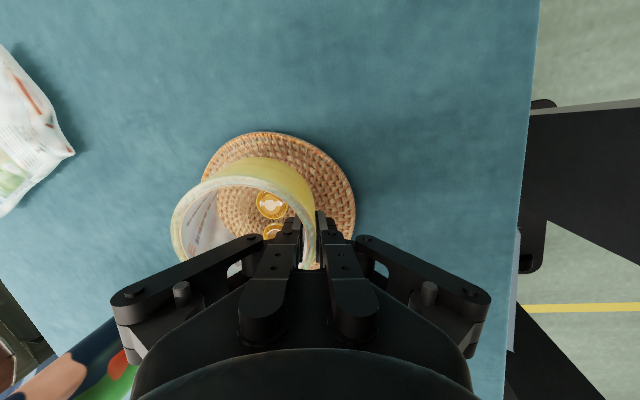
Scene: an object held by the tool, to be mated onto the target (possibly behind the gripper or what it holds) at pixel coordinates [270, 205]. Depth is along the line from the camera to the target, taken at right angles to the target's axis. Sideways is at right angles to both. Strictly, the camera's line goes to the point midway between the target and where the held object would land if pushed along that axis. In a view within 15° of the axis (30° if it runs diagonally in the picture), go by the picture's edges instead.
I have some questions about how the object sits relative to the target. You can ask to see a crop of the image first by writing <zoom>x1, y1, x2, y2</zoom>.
<zoom>150, 140, 320, 310</zoom>
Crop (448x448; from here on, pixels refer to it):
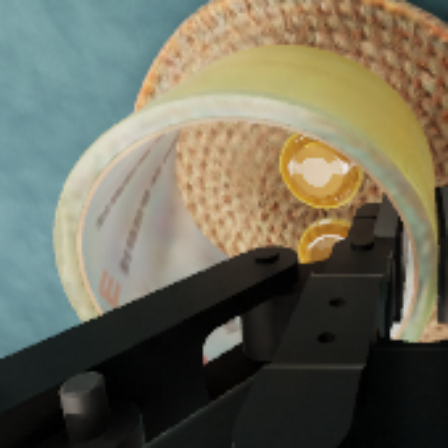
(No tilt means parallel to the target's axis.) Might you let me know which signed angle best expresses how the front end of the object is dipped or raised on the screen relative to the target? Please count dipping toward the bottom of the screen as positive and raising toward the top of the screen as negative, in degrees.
-11°
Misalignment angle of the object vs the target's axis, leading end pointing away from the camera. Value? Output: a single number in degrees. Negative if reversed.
8
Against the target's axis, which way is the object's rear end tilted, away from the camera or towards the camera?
Towards
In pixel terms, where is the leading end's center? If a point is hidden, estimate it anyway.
x=297, y=180
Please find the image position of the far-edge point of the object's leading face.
x=208, y=260
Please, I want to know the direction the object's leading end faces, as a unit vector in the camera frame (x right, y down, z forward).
[-0.05, -0.39, 0.92]
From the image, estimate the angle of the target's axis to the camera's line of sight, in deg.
31
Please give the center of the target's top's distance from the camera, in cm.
19.4 cm
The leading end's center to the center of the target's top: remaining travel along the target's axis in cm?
1.1 cm
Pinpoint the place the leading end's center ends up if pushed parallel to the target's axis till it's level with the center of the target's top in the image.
x=311, y=169
